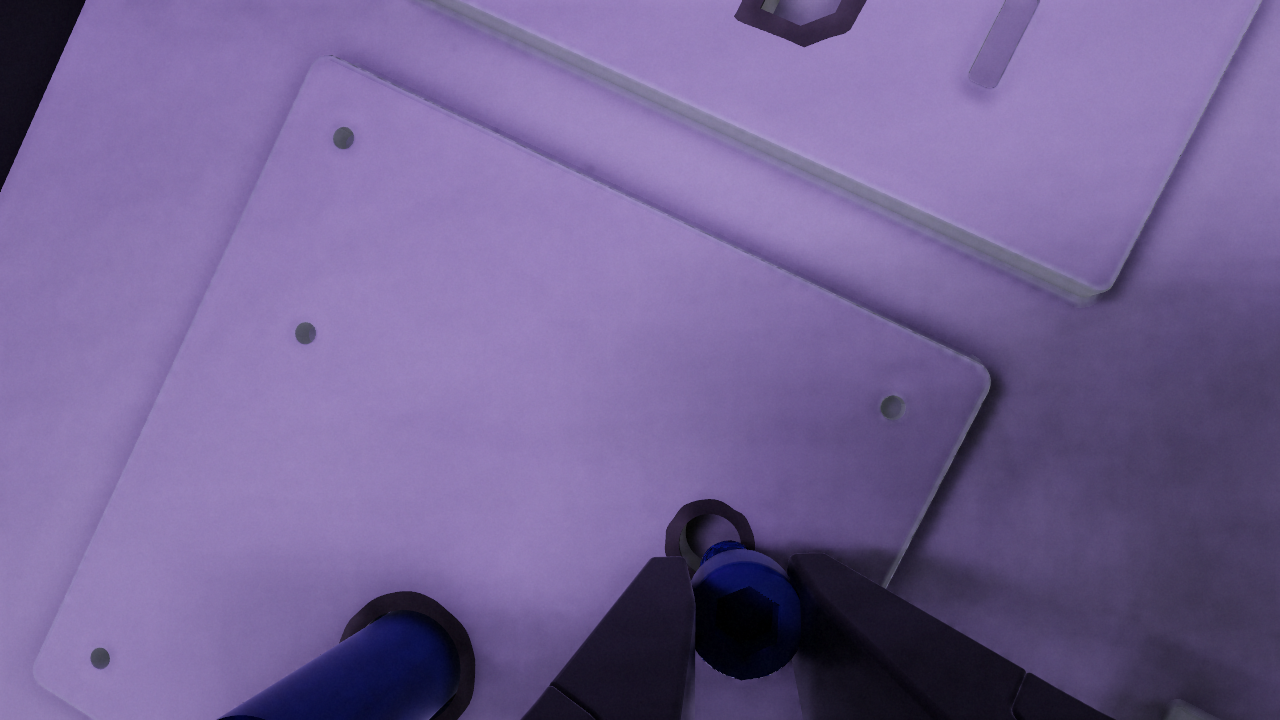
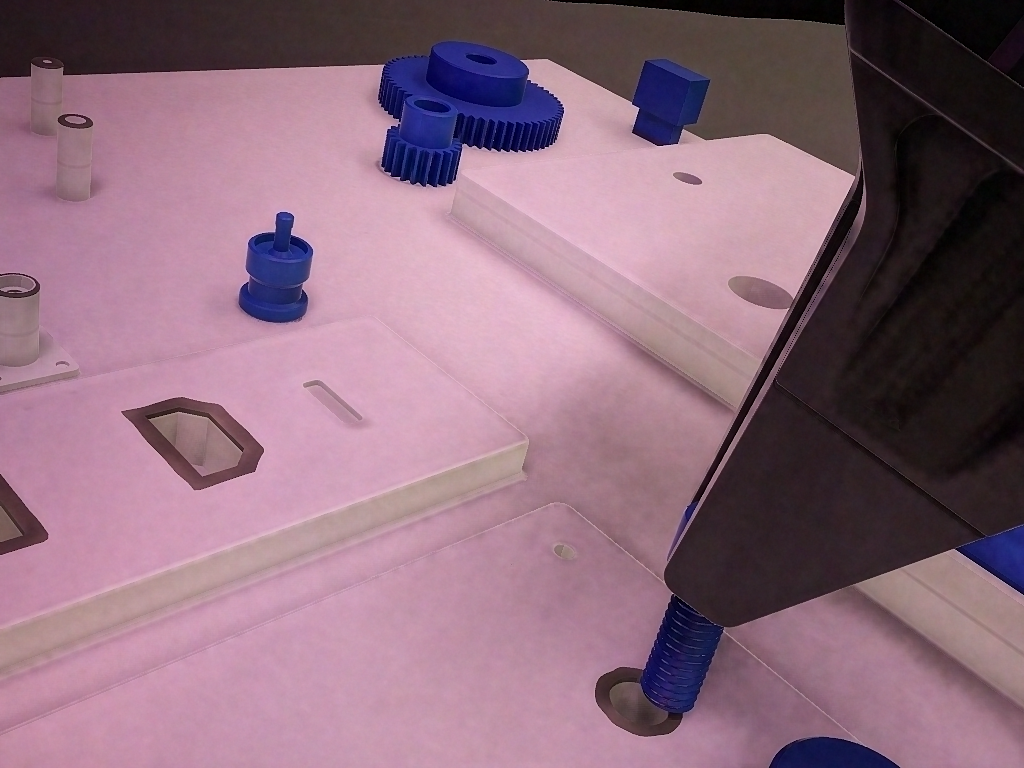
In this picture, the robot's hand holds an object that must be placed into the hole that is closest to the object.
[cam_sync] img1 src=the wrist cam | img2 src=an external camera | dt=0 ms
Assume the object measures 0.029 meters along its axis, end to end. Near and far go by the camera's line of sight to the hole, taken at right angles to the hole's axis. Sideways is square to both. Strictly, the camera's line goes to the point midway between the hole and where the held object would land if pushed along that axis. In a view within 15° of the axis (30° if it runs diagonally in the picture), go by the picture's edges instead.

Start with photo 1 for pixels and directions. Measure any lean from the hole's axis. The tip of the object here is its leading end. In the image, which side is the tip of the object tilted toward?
Left

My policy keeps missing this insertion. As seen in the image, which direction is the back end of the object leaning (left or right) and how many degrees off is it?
Right, 6 degrees

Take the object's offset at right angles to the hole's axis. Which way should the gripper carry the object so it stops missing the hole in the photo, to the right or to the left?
It should carry it to the left.

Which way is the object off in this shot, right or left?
It's off to the right.

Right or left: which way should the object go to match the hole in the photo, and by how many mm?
Left, 2.7 mm

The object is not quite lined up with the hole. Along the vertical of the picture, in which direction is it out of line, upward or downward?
Downward
